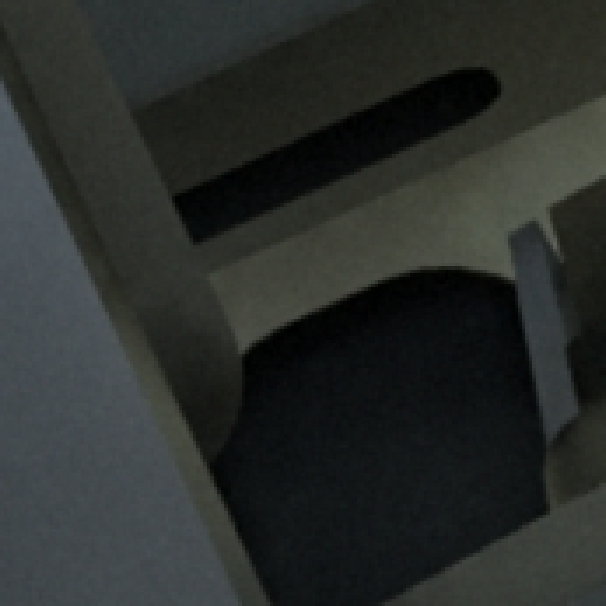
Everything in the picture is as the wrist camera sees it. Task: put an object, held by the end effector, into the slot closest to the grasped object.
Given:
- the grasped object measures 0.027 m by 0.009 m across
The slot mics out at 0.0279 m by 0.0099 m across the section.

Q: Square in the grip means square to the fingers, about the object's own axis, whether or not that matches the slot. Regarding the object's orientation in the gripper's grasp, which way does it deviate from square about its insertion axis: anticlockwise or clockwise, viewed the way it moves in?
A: Clockwise
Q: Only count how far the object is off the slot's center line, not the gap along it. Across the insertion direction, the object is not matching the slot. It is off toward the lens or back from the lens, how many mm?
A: Back from the lens, 7.6 mm.
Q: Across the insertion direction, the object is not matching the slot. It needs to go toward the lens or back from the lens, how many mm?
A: Toward the lens, 7.6 mm.
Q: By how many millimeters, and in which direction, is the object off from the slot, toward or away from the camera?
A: 7.6 mm away from the camera
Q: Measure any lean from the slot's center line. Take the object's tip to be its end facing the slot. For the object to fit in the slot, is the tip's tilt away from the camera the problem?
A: Yes
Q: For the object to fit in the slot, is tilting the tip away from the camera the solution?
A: No
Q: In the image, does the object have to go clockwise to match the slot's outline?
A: No.
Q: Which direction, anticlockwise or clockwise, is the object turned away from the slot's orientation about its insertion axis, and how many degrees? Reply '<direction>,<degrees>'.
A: clockwise,3
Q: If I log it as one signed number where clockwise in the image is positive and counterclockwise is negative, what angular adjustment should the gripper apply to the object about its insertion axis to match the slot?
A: -3°
